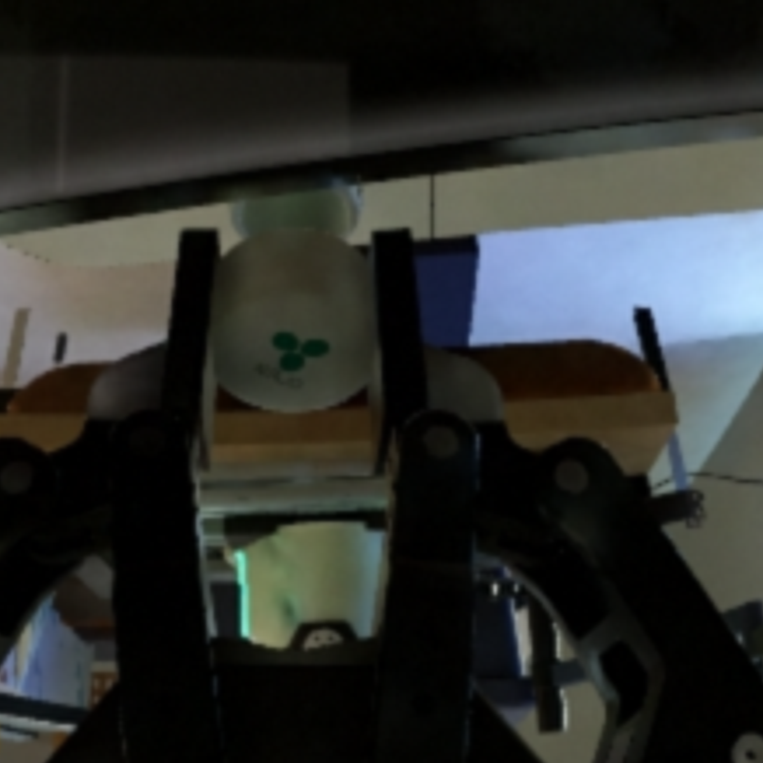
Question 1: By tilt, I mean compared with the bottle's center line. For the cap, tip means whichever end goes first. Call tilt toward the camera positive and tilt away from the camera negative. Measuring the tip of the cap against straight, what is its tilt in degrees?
-12.7°
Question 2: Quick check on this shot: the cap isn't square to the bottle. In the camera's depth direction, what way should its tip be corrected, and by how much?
Toward the camera, 12.7°
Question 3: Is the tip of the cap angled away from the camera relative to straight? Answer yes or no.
yes
